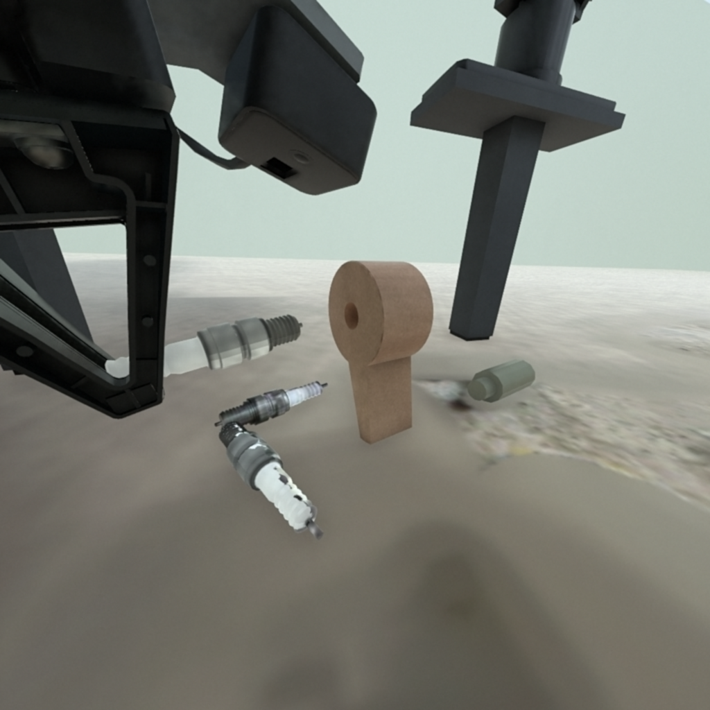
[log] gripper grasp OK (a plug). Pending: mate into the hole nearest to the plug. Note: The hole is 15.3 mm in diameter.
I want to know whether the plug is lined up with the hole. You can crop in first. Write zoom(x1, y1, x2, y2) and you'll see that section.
zoom(160, 230, 360, 430)
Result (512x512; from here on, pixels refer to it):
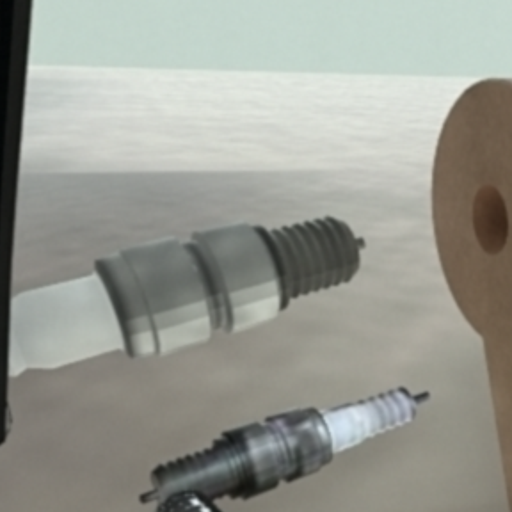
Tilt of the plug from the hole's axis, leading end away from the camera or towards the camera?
away
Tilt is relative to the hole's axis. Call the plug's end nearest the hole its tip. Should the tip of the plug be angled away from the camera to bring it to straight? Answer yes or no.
no
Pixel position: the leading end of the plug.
(364, 242)
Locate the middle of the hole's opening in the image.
(489, 220)
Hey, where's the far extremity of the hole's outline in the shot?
(472, 222)
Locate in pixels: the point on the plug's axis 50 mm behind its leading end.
(79, 319)
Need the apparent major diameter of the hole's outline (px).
71 px
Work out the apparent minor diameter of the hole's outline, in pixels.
35 px
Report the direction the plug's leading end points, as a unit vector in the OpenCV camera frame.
[0.77, -0.31, 0.57]
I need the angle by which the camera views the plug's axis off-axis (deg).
64°
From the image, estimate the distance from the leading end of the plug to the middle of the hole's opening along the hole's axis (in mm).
29.1 mm
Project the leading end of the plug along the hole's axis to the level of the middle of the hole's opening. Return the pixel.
(491, 227)
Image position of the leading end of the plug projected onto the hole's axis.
(363, 234)
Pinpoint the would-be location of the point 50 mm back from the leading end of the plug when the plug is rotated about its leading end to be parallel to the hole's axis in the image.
(66, 276)
